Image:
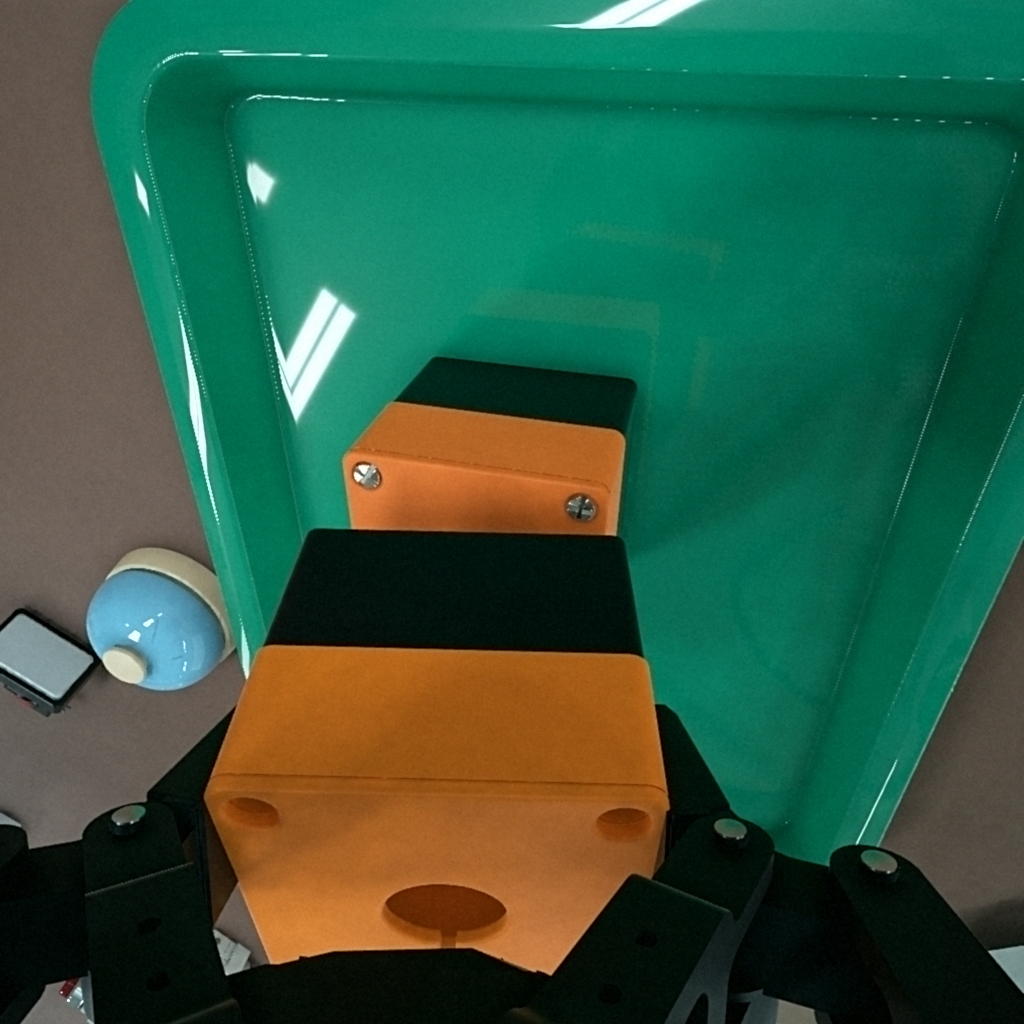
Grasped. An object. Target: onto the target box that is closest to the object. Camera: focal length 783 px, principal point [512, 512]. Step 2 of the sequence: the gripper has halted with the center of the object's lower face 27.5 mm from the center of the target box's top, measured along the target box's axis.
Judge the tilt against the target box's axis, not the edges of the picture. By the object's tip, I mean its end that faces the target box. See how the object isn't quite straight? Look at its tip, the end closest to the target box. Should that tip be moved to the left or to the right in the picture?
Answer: Right
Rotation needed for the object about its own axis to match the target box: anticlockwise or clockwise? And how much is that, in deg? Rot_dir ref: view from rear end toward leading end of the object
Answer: anticlockwise, 1 degree
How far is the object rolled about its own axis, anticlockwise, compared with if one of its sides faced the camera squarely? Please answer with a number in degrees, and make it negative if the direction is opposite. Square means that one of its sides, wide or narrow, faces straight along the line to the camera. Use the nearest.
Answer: 5
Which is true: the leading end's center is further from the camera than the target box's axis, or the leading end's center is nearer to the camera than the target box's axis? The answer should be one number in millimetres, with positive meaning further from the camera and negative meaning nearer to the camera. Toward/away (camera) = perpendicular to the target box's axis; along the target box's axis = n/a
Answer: -6.3
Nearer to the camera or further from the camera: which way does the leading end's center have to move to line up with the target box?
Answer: further
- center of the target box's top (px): [473, 586]
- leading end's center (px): [468, 648]
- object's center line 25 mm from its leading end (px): [461, 733]
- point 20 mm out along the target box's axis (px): [451, 635]
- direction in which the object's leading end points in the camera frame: [0.02, -0.61, 0.79]
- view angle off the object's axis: 48 degrees
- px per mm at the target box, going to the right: 3.6
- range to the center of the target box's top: 22.1 cm
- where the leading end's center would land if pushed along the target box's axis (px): [498, 579]
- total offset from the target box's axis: 8.3 mm
